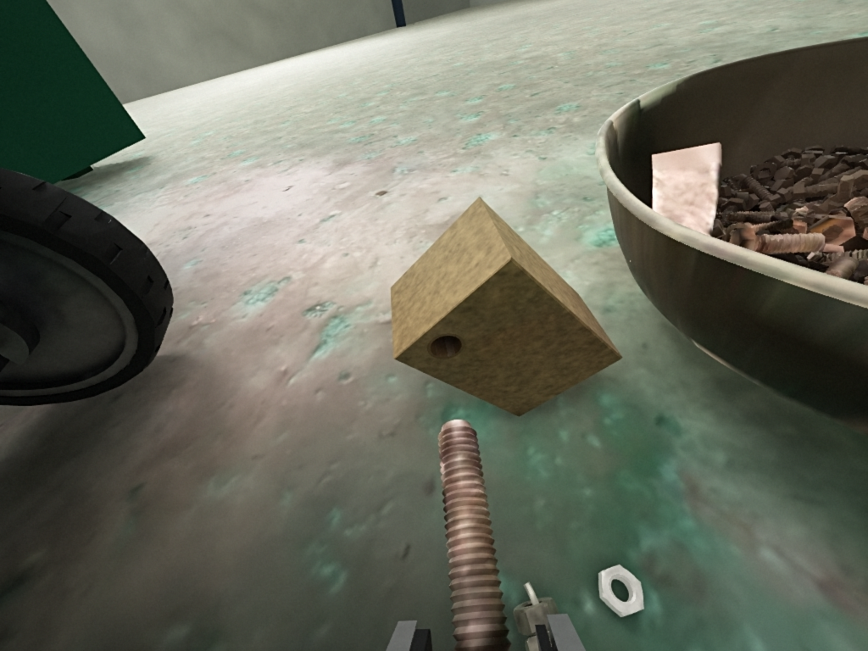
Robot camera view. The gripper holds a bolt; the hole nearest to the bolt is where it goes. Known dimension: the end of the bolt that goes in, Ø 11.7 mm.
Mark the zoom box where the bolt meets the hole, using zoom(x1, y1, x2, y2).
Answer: zoom(210, 240, 600, 630)
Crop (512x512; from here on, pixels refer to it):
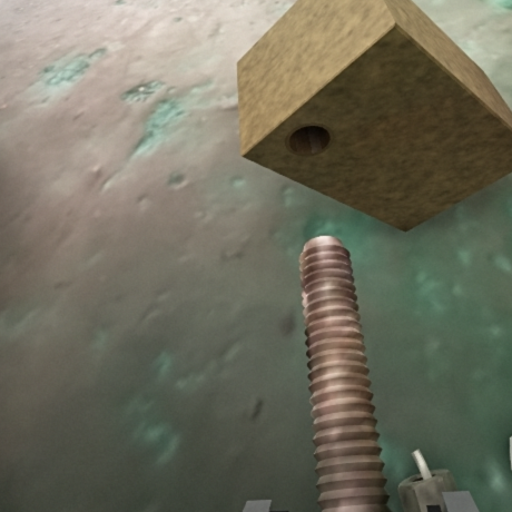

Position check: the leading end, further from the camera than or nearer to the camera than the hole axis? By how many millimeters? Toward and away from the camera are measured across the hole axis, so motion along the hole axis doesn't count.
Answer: Nearer, 3.8 mm

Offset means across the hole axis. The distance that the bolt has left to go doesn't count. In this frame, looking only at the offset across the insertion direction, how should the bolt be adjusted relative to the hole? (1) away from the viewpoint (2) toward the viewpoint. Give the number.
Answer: 1

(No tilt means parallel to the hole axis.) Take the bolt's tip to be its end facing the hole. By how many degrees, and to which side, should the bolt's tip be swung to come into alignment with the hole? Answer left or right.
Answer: 3 degrees, left
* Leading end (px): [323, 246]
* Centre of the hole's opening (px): [309, 140]
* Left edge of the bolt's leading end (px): [302, 248]
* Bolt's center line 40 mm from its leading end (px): [349, 468]
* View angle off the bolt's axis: 62°
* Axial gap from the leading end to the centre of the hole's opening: 36.0 mm
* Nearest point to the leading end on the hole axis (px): [331, 252]
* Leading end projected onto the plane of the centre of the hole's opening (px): [302, 133]
